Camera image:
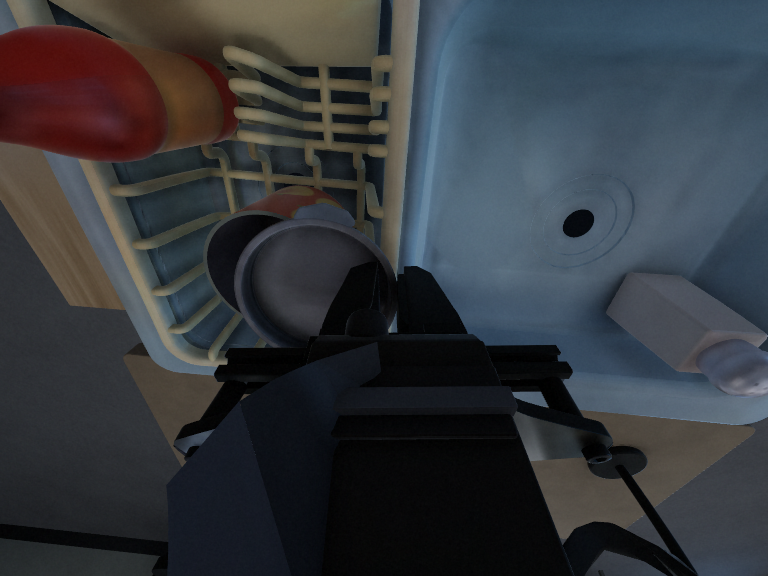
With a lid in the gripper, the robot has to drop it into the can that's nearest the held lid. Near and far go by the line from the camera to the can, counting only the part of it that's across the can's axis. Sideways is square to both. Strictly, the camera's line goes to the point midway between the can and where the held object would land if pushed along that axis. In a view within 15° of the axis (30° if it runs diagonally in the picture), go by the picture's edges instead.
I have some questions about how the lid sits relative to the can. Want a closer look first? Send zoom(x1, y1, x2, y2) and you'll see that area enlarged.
zoom(80, 40, 520, 480)
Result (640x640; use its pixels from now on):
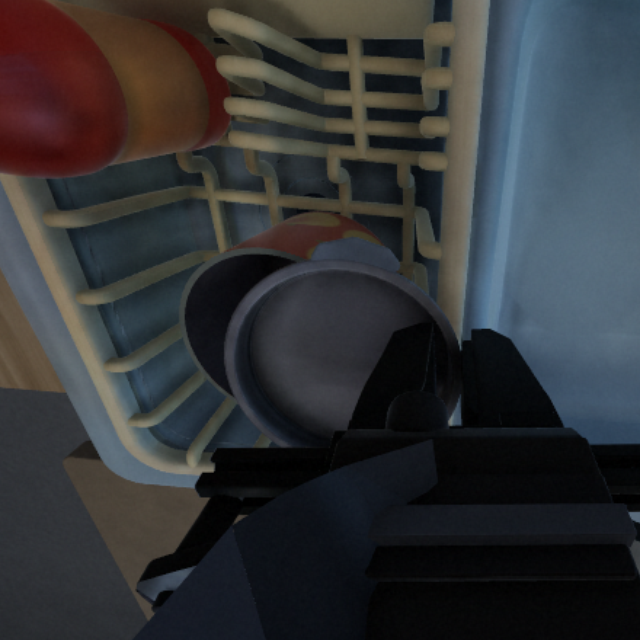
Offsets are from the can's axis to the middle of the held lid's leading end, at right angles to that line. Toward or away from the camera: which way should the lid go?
Away from the camera
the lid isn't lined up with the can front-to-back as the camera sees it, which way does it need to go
back, away from the camera
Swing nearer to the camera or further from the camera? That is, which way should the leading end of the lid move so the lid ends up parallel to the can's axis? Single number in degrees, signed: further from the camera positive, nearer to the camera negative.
-7
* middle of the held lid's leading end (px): x=351, y=362
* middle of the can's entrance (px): x=279, y=345
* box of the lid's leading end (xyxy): [248, 264, 449, 442]
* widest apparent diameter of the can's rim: 198 px
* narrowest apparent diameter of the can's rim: 150 px
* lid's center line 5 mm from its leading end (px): x=348, y=370
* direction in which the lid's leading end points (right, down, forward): [-0.03, -0.44, 0.90]
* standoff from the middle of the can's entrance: 10 mm
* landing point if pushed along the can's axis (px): x=359, y=346
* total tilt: 7°
